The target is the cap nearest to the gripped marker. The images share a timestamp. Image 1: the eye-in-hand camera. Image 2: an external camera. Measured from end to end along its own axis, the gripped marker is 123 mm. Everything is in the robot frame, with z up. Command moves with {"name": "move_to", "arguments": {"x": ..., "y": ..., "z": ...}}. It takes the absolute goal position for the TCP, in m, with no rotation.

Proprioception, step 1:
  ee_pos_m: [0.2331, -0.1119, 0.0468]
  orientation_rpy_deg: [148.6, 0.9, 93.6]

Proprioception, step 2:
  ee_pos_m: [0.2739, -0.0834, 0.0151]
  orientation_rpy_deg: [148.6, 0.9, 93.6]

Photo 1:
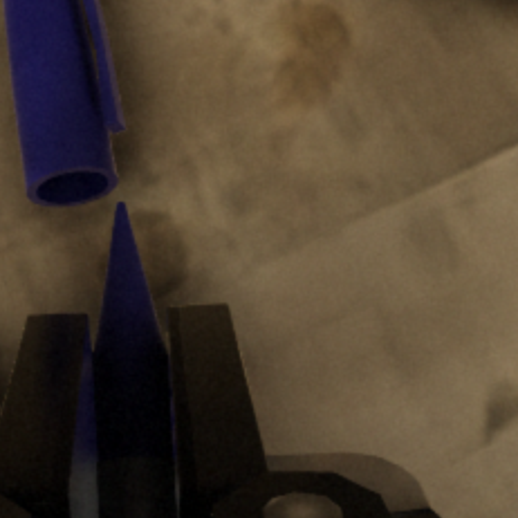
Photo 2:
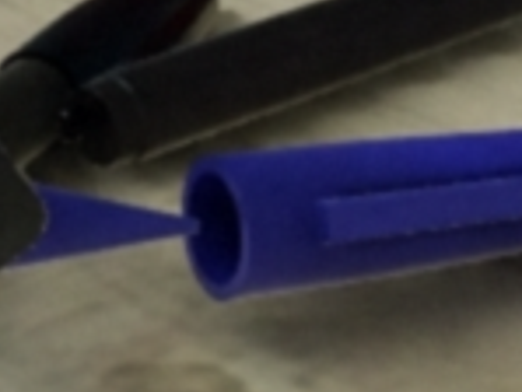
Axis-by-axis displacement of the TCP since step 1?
[0.0408, 0.0285, -0.0317]
